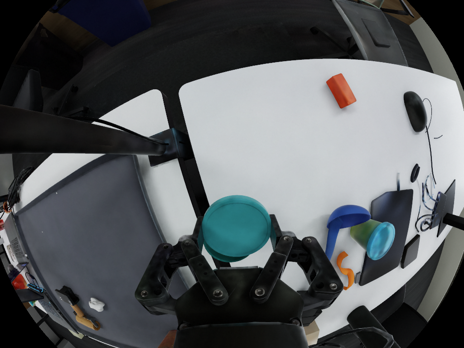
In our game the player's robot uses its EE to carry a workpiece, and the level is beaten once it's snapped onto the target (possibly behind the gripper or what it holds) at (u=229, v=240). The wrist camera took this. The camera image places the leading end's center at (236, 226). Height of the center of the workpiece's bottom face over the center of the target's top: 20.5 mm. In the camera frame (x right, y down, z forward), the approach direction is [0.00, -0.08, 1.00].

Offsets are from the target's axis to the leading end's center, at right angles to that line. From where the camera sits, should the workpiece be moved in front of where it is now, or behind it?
behind

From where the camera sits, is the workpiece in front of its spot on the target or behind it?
in front

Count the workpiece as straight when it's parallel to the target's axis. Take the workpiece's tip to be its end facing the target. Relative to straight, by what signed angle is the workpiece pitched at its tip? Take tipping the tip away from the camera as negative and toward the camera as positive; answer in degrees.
+10.0°
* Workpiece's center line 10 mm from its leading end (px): (236, 231)
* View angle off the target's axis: 27.3°
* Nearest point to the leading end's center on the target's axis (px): (229, 248)
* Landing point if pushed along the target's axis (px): (236, 219)
